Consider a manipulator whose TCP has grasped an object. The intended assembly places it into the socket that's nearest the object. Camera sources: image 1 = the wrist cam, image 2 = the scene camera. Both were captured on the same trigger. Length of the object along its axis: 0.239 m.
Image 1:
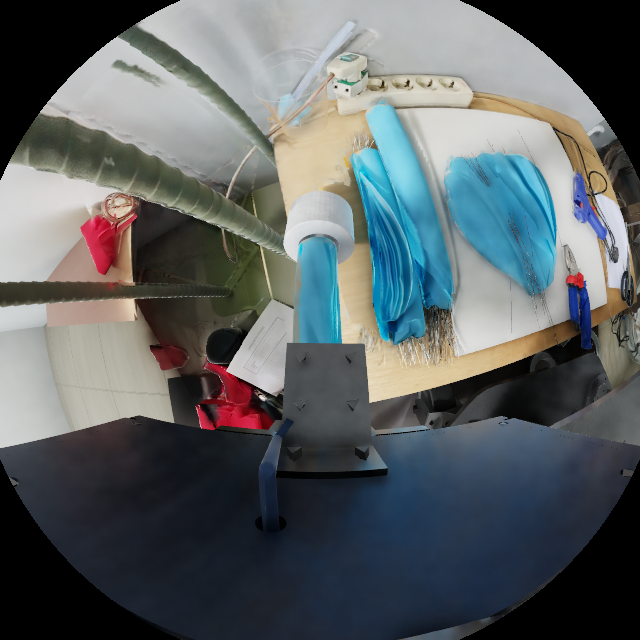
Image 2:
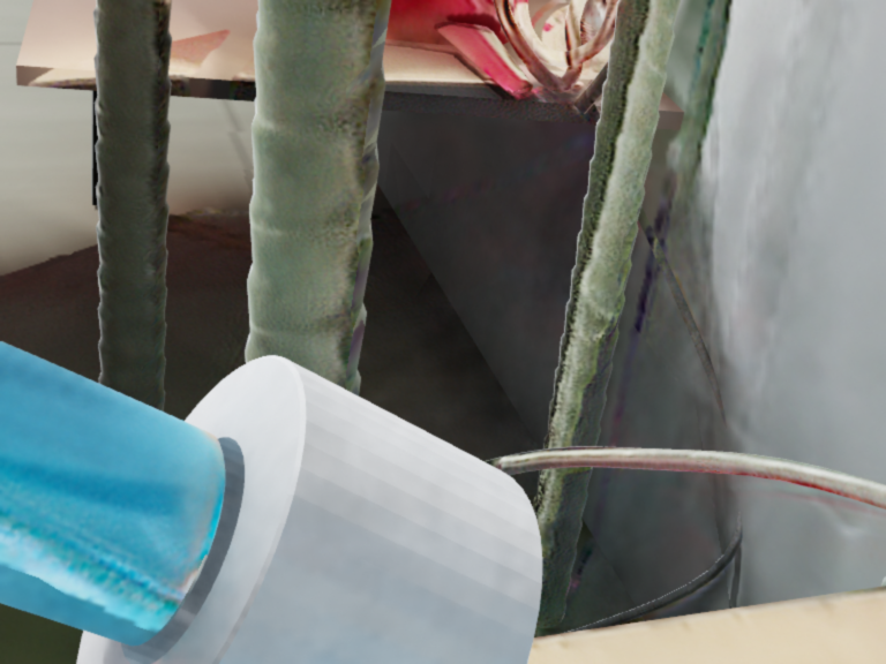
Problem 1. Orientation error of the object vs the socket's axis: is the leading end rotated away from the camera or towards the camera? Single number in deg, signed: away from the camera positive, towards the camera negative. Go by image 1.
-1
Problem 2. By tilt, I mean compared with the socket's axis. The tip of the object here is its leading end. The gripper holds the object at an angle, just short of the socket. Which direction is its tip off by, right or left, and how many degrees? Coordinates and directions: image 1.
Left, 3 degrees
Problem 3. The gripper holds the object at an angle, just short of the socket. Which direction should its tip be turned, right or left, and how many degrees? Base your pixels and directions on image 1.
Right, 3 degrees
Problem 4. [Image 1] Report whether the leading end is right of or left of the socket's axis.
Left
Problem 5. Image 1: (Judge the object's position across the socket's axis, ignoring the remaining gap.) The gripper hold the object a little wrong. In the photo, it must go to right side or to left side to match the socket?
Right side
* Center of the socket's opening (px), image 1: (318, 246)
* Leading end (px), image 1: (317, 247)
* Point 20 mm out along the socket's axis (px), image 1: (317, 262)
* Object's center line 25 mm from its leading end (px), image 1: (317, 268)
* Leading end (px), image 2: (175, 537)
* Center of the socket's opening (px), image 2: (180, 548)
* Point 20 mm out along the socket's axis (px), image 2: (69, 500)
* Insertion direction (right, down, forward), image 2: [0.79, 0.44, 0.43]
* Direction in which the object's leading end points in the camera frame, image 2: [0.80, 0.39, 0.45]
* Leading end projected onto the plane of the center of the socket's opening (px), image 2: (181, 540)
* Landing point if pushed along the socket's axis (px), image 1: (317, 246)
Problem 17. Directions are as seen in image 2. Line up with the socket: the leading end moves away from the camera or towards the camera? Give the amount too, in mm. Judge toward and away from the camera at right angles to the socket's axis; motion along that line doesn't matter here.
1 mm towards
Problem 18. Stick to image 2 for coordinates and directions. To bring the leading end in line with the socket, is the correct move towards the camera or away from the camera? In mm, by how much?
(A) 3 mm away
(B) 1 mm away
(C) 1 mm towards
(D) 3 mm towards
C
